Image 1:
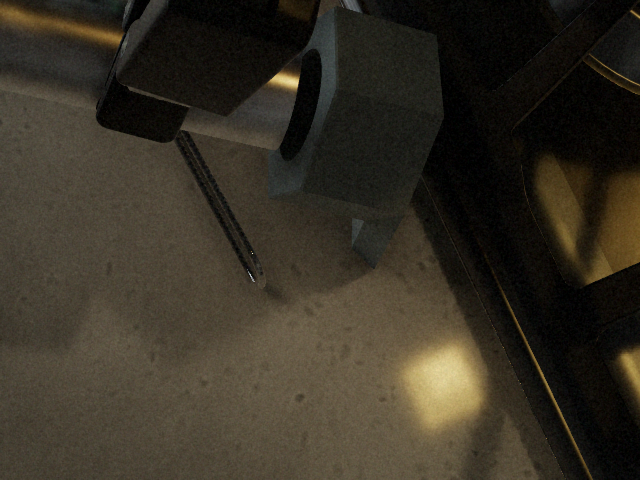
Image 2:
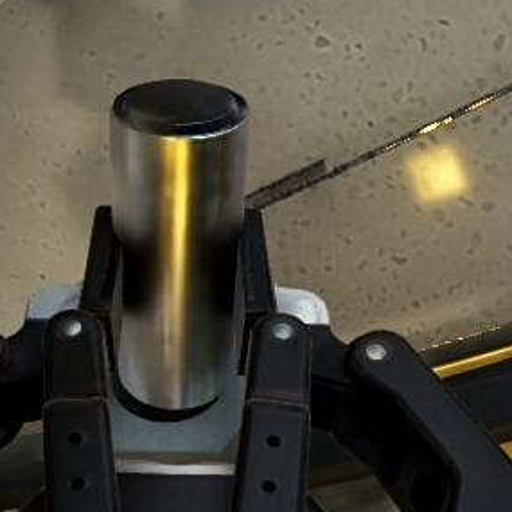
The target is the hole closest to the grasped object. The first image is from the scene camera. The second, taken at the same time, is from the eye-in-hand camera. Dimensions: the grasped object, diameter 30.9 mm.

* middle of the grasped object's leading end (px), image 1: (287,95)
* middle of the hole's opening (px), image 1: (299,105)
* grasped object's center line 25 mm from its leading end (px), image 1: (198,75)
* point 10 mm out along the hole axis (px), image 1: (265,96)
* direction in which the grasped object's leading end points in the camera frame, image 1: [0.96, 0.20, 0.21]
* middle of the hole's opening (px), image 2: (168,376)
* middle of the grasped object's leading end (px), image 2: (174,368)
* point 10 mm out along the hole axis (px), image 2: (166,353)
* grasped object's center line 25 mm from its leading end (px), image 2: (176,298)
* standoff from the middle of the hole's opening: 3.8 mm
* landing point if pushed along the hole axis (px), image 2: (175,377)
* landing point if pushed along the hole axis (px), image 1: (299,99)

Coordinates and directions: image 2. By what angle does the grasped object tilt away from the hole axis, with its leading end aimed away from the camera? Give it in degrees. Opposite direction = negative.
-5

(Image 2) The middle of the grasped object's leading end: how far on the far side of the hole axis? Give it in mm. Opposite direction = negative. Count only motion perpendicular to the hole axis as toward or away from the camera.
-0.3

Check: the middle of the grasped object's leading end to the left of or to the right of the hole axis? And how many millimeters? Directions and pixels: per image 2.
right, 2.1 mm

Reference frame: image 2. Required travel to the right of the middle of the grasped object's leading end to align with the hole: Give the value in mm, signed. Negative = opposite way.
-2.1

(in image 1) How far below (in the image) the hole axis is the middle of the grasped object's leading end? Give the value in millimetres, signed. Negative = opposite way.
-1.6

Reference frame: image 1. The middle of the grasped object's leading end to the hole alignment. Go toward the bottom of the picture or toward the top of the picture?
down
